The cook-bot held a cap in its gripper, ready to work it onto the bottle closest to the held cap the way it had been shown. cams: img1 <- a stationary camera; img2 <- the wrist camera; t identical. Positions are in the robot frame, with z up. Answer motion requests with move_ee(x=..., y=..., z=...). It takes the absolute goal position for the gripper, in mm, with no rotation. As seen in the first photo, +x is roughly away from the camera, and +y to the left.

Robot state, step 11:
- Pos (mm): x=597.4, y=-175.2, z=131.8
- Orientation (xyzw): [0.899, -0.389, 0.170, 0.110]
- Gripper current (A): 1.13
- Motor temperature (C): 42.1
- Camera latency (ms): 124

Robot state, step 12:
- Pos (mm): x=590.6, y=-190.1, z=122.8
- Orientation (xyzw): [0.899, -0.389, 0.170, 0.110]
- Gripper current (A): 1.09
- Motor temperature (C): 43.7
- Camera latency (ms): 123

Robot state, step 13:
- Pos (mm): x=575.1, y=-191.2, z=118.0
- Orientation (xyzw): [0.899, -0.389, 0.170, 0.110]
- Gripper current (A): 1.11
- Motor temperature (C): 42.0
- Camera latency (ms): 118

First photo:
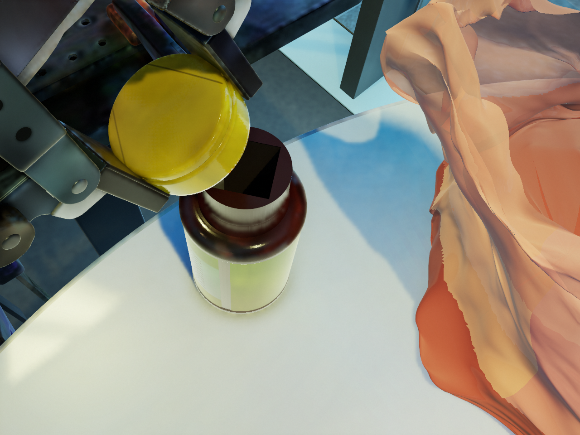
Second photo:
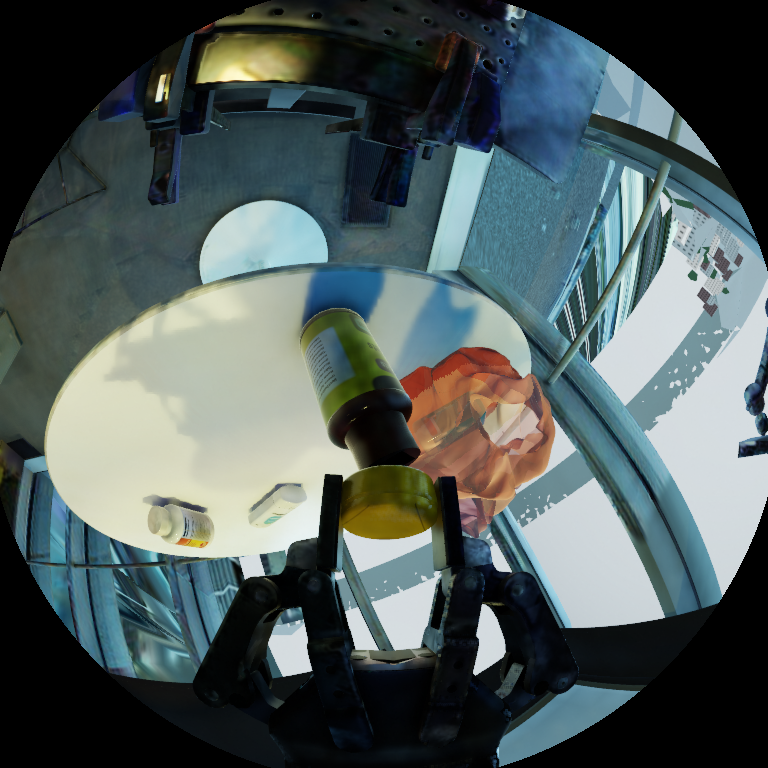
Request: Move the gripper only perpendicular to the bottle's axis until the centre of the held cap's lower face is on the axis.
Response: move_ee(x=572.0, y=-208.2, z=118.0)

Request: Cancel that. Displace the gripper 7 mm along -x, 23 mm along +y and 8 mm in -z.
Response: move_ee(x=568.1, y=-168.2, z=110.0)
